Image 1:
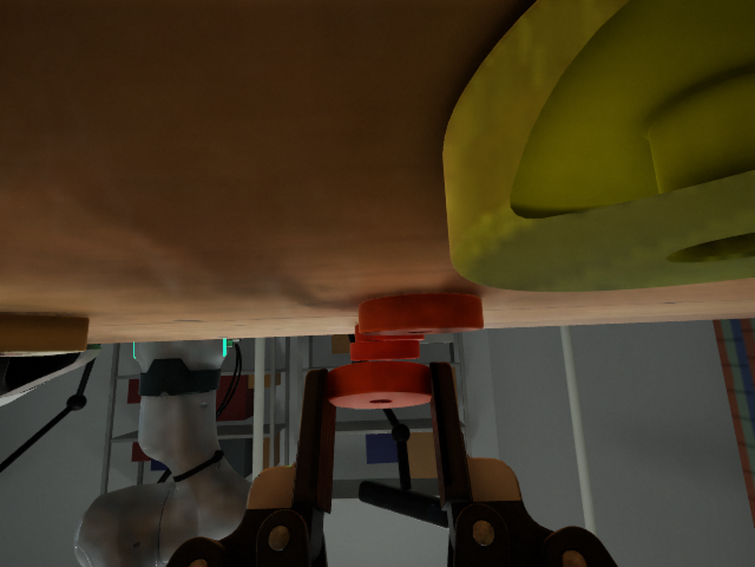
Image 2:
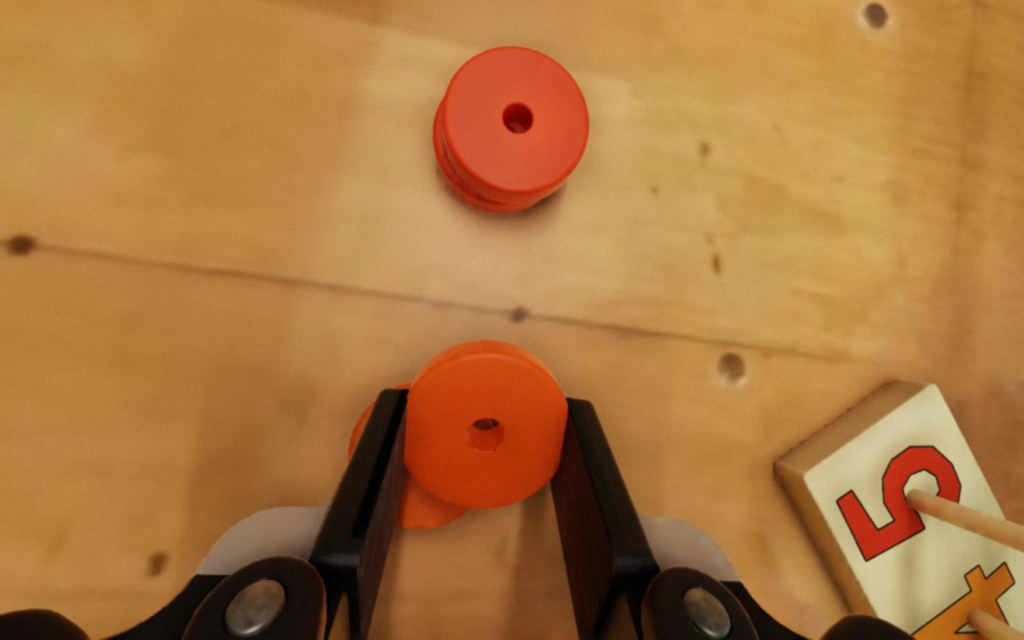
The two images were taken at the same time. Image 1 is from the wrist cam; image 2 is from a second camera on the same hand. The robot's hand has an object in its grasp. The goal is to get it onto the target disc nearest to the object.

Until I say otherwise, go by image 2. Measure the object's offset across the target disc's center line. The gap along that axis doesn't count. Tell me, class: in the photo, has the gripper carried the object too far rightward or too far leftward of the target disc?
It has carried it too far rightward.

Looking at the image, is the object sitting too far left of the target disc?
No

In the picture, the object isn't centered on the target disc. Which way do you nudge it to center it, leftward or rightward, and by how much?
Leftward, 14.9 mm

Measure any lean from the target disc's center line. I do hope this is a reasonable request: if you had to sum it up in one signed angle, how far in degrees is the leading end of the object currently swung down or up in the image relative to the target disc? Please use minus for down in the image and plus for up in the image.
+15°

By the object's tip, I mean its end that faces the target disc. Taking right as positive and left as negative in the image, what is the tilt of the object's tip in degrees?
2°

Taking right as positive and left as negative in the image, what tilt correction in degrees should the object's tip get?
-2°

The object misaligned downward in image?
No
